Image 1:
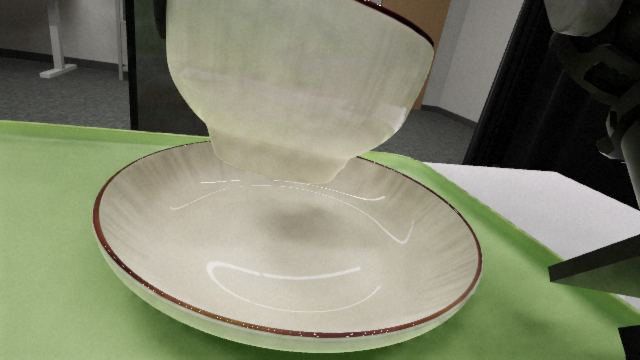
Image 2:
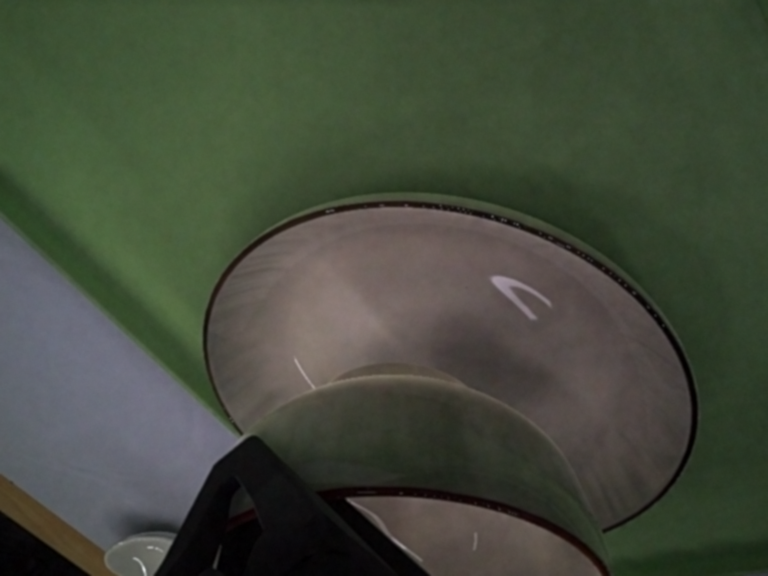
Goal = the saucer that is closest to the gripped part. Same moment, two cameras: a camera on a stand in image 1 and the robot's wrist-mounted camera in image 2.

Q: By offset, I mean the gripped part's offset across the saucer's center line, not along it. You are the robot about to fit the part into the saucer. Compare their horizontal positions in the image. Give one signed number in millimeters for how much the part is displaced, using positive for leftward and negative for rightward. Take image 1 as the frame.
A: +15 mm
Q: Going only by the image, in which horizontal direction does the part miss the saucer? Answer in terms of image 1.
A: Leftward
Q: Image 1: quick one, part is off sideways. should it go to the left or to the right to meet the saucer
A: to the right
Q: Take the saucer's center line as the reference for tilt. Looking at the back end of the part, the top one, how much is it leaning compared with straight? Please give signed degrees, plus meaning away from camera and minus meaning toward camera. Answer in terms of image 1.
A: +10°
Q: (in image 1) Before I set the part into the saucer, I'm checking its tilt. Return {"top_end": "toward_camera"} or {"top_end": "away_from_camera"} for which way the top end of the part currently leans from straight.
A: {"top_end": "away_from_camera"}
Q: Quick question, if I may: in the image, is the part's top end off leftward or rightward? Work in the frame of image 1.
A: It is off 5° rightward.
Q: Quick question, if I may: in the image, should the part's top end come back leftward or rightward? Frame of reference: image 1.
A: It should come back 5° leftward.
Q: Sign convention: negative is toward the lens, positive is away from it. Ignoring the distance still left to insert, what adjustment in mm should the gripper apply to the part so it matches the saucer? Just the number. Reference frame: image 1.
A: 3
